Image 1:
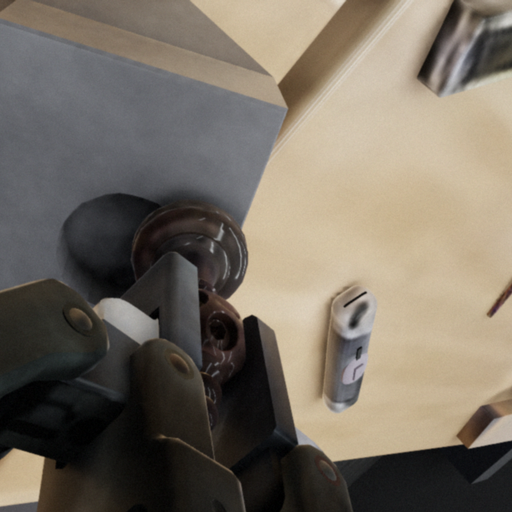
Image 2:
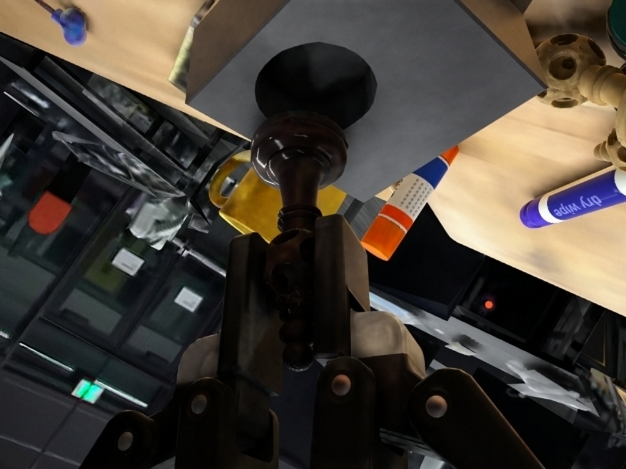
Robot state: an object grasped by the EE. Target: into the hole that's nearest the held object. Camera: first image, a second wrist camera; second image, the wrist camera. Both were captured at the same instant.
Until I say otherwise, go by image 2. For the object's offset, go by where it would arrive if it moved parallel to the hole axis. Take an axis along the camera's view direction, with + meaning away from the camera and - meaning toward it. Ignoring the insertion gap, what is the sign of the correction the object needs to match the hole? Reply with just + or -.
-
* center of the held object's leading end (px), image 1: (189, 249)
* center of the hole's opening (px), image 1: (120, 254)
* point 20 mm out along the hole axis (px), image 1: (114, 291)
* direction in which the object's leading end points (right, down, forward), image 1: [0.03, -0.46, 0.89]
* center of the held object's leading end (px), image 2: (299, 143)
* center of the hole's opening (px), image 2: (315, 92)
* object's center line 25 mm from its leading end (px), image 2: (299, 212)
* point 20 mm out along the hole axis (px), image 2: (318, 148)
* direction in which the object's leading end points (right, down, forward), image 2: [-0.02, -0.83, 0.55]
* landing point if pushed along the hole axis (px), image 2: (298, 135)
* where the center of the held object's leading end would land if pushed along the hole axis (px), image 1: (189, 244)
